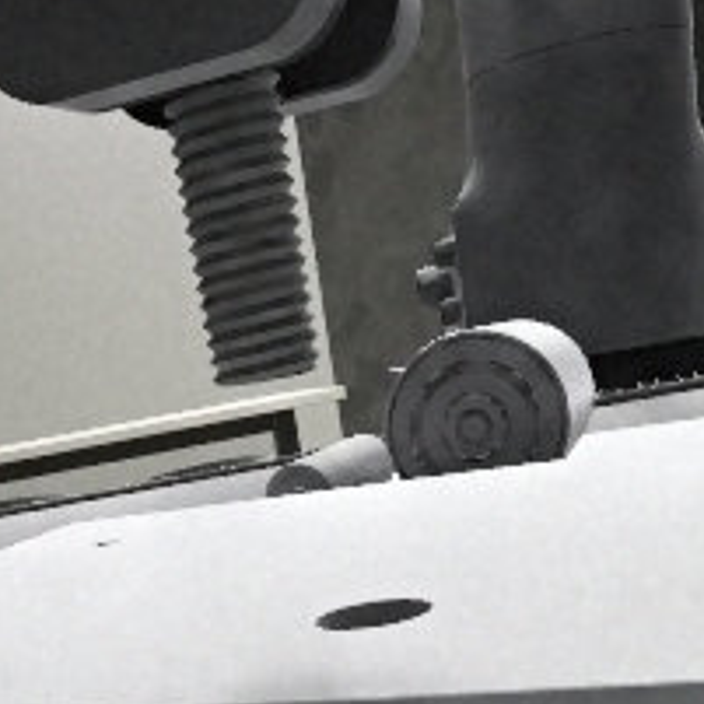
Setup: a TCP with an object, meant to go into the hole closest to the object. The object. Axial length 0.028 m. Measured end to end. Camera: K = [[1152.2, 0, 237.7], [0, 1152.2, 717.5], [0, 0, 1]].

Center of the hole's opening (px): x=372, y=613
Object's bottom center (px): x=268, y=376
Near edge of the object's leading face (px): x=267, y=381
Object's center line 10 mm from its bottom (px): x=243, y=227
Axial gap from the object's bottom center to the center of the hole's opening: 19 mm
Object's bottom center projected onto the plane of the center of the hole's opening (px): x=307, y=626
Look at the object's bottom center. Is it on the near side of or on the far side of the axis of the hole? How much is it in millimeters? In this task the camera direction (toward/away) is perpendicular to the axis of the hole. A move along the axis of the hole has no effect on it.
1 mm to the near side
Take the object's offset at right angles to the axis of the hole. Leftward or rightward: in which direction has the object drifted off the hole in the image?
Leftward
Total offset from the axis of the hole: 5 mm
